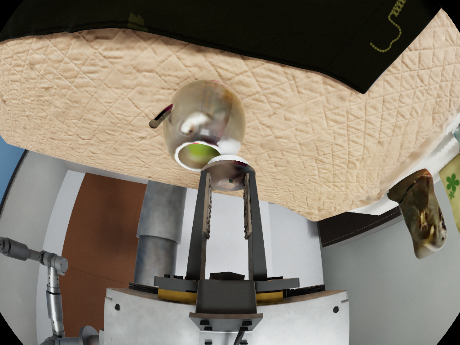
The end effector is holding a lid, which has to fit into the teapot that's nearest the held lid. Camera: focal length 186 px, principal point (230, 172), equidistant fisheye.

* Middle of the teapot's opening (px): (199, 158)
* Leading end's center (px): (228, 167)
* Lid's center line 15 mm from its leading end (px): (227, 183)
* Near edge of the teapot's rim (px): (199, 143)
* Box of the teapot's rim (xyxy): [178, 143, 221, 170]
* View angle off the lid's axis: 56°
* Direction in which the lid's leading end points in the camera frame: [0.01, -0.85, 0.53]
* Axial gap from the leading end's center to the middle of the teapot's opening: 11 mm
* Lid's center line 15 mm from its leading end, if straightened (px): (227, 183)
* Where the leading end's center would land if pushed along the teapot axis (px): (228, 157)
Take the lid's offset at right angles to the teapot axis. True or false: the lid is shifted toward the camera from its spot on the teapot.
True
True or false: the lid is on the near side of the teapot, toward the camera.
True
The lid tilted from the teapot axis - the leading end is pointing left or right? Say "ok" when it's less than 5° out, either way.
ok
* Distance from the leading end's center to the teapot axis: 26 mm
